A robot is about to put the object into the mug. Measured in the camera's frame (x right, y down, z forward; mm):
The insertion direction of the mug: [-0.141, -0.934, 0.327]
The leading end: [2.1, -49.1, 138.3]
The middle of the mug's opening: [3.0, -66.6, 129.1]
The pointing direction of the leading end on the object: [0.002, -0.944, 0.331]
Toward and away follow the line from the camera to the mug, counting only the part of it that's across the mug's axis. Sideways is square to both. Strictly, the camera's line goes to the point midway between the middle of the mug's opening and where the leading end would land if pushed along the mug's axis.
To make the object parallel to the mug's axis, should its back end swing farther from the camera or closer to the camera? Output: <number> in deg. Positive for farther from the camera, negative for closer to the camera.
1
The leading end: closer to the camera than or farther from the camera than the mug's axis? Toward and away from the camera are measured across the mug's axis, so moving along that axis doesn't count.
farther
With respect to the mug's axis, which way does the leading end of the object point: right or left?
right
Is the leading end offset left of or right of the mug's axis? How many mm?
5 mm left
